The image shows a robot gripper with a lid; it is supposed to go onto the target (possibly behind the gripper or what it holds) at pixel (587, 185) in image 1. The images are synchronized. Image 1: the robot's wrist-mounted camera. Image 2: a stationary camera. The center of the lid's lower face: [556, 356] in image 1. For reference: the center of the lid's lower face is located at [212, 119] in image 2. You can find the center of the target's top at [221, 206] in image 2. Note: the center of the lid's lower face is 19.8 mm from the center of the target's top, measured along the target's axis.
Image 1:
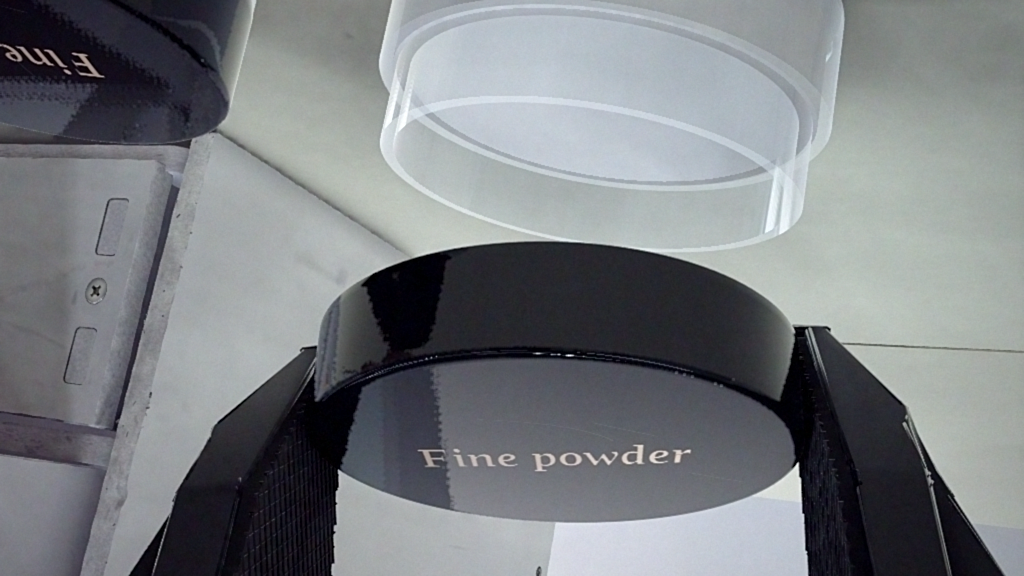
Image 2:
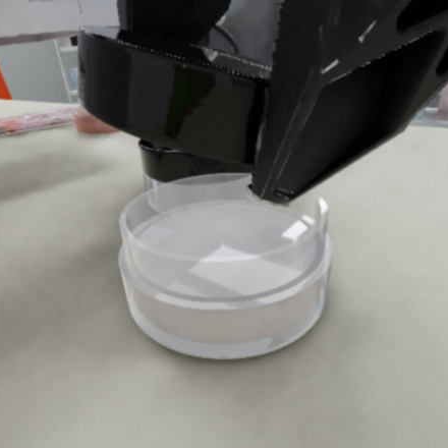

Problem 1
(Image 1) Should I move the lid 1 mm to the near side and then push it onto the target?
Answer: No. Swing the lid's back end 7 degrees left and 14 degrees to the far side, pivoting on its leading end. Then make that move, and guide it straight on.
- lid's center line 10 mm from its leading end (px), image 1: [553, 441]
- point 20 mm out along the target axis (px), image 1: [558, 356]
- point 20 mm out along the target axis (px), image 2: [217, 117]
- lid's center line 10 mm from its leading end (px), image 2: [223, 65]
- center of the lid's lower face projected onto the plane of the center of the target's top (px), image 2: [217, 206]
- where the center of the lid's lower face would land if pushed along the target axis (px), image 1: [585, 188]
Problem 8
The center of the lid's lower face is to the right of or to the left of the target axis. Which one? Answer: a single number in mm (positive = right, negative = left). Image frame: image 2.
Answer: -1
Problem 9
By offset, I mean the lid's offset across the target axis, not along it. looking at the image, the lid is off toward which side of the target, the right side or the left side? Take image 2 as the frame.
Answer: the left side
